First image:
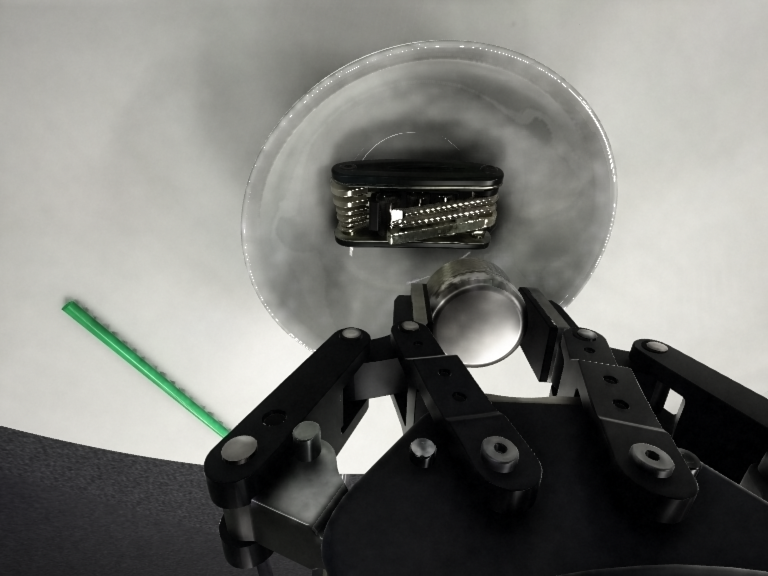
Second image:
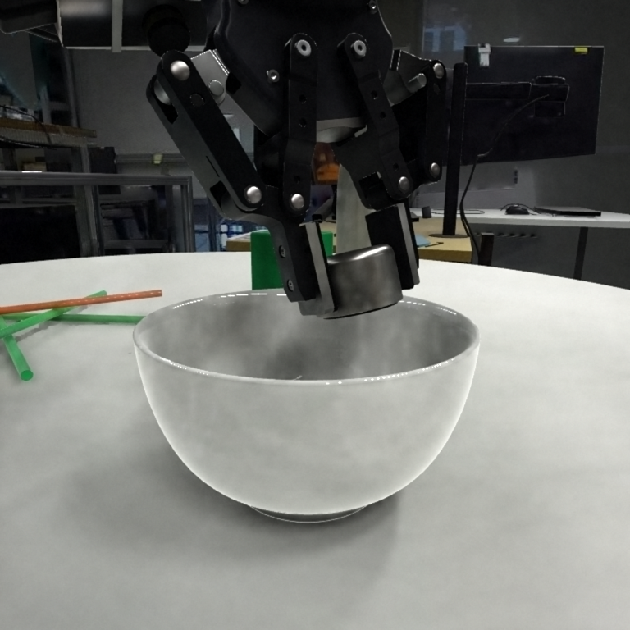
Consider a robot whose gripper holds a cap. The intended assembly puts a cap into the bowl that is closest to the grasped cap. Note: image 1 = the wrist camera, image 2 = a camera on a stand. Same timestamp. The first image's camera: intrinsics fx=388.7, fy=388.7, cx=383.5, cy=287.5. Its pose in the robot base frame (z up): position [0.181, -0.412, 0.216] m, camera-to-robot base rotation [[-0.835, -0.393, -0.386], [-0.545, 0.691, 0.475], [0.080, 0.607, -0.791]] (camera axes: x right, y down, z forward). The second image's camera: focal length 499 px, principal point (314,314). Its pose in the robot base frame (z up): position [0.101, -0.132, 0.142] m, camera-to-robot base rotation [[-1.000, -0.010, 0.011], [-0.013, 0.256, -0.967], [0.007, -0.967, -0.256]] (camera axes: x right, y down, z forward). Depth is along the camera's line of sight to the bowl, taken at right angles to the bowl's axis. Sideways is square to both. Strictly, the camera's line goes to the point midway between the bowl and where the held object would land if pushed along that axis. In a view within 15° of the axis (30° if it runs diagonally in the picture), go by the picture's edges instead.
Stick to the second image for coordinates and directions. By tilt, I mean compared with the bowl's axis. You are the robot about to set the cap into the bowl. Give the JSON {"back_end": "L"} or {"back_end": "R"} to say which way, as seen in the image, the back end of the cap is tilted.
{"back_end": "L"}
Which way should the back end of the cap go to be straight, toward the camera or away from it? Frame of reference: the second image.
Toward the camera, by 8°.
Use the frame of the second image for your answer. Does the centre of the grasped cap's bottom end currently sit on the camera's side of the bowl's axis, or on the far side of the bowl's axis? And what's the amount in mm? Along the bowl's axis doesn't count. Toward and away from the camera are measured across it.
camera's side, 7 mm
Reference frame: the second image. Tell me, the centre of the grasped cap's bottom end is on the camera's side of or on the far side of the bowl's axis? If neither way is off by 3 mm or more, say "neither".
camera's side
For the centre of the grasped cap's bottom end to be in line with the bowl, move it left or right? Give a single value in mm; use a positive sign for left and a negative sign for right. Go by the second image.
24
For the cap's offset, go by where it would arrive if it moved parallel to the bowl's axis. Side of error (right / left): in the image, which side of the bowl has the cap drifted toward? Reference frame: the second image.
Right
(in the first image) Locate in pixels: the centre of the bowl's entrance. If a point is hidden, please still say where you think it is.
(431,254)
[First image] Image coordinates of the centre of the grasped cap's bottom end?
(466,299)
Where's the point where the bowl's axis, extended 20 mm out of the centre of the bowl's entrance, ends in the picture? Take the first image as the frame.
(440,283)
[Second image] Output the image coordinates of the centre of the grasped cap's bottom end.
(360,310)
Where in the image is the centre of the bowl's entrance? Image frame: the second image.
(307,320)
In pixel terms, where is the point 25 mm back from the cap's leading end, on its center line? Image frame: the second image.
(348,255)
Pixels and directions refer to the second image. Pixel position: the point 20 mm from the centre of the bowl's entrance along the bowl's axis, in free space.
(307,278)
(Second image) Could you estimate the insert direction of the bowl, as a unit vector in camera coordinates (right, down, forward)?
[-0.01, 0.97, 0.26]
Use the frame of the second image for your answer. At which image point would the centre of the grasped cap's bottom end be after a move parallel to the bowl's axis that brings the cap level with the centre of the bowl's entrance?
(359,325)
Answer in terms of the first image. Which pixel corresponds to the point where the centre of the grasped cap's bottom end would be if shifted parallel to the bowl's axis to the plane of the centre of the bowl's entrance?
(462,289)
